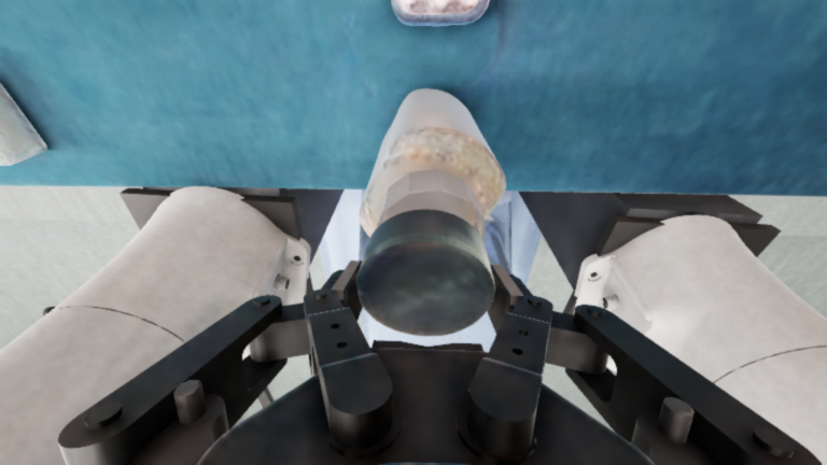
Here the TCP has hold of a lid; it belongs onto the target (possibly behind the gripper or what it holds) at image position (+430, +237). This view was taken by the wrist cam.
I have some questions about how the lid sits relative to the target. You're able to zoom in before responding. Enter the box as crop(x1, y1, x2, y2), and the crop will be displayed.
crop(340, 130, 570, 360)
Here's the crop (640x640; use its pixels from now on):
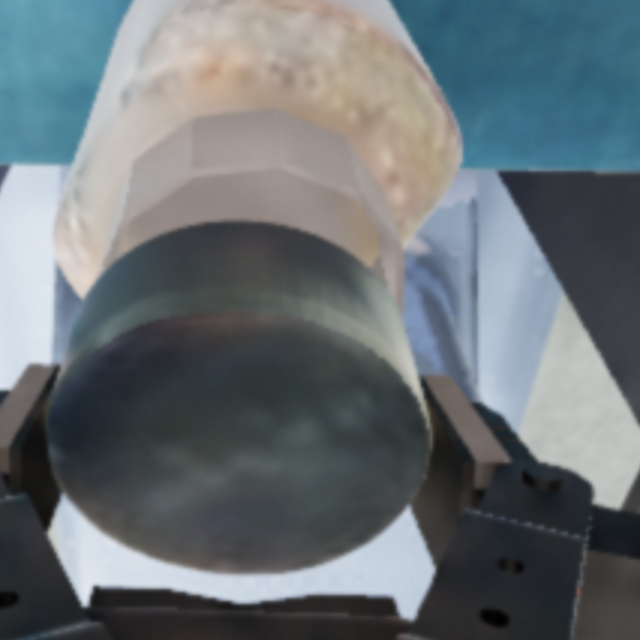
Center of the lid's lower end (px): (238, 362)
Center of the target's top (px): (252, 299)
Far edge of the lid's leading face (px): (242, 476)
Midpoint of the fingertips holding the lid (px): (236, 423)
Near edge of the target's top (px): (248, 159)
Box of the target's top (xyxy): [100, 161, 404, 410]
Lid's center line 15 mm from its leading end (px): (237, 421)
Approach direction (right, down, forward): [0.02, -0.58, 0.82]
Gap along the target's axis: 3.6 mm
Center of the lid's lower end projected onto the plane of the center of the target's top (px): (238, 349)

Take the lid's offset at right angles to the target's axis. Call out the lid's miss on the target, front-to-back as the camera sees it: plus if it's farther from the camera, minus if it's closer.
+11.5 mm
